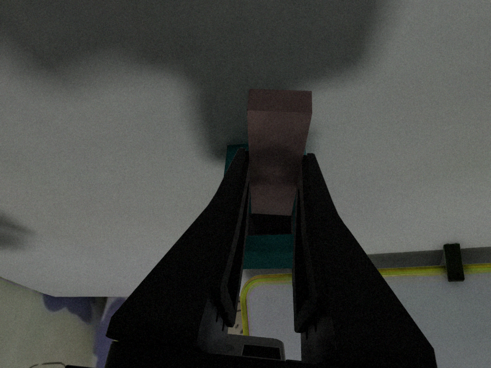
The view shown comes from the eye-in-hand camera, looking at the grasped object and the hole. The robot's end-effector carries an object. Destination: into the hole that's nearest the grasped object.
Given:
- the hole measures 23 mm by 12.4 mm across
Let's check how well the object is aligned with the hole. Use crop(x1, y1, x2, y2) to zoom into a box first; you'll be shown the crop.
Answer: crop(180, 90, 340, 250)
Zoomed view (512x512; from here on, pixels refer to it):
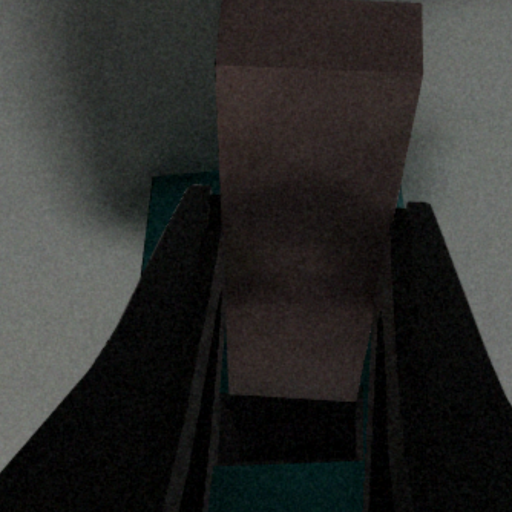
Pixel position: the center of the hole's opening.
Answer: [286, 426]
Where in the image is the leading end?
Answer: [293, 372]
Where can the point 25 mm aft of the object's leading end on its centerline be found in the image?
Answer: [299, 293]
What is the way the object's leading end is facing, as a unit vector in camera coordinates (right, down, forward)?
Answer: [0.03, 0.48, 0.87]
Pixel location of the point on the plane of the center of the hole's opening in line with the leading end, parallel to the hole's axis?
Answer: [307, 413]
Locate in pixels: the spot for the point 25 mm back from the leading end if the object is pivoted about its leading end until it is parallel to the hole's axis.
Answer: [263, 283]
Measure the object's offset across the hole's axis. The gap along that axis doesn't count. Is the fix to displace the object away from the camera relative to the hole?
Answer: No
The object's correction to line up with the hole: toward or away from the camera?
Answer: Toward
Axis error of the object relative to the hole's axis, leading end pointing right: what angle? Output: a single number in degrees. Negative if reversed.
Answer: -10
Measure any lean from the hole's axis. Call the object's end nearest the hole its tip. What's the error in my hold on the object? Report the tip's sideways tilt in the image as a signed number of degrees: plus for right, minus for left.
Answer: -10°
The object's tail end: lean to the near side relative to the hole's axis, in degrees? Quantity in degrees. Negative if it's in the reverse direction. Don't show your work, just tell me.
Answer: 8
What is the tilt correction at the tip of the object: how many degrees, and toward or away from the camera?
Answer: 8° toward the camera
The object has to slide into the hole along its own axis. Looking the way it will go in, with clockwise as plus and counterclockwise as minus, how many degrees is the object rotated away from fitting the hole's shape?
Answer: +2°
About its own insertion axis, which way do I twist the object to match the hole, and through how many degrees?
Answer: Counterclockwise, through 2 degrees.
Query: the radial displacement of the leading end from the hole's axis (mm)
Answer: 4.1
